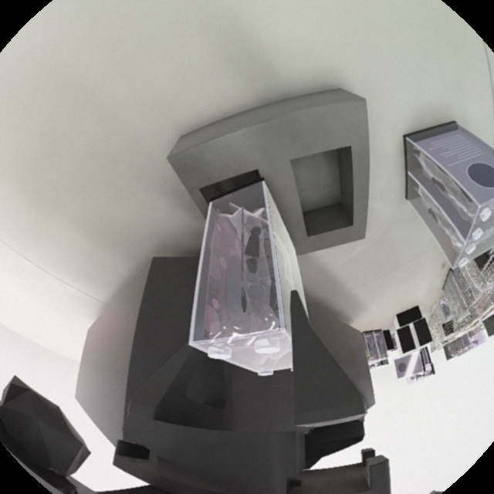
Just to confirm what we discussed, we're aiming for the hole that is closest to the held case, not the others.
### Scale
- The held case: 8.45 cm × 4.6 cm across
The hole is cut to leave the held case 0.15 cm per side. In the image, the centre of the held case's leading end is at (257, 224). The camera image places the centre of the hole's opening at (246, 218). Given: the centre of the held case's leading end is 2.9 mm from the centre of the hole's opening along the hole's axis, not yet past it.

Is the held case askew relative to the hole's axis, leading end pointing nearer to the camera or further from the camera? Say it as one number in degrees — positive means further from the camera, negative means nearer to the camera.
2

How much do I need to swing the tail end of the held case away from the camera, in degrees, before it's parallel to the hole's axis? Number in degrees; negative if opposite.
2

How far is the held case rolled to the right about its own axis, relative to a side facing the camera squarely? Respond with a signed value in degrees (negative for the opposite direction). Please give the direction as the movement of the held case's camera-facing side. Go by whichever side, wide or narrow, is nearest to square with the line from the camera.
-19

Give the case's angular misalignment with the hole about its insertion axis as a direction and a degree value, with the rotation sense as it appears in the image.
anticlockwise 5 deg

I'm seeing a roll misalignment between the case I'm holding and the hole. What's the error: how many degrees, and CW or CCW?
5° CCW

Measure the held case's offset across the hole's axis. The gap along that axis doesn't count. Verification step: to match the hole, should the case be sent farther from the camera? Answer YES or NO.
NO
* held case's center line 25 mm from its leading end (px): (258, 245)
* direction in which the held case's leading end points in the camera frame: [-0.02, -0.73, 0.68]
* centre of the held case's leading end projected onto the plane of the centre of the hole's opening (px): (256, 222)
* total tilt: 2°
